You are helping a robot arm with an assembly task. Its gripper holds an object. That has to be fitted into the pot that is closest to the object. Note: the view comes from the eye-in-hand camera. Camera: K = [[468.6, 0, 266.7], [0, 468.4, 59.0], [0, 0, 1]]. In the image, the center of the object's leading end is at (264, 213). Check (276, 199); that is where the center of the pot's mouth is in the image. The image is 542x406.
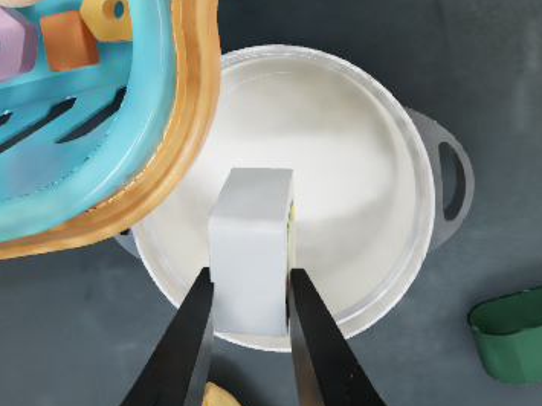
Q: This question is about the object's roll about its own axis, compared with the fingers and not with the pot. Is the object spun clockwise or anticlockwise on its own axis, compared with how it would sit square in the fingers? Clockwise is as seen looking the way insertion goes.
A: anticlockwise
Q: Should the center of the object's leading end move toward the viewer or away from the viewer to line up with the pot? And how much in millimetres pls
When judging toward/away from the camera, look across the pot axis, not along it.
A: 3.1 mm toward
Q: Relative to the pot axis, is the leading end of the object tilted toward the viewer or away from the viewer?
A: toward
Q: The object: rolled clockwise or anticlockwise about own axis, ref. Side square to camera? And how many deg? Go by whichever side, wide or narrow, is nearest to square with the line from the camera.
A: 14.6° anticlockwise
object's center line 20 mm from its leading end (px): (256, 247)
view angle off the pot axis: 17.8°
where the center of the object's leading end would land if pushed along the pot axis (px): (267, 205)
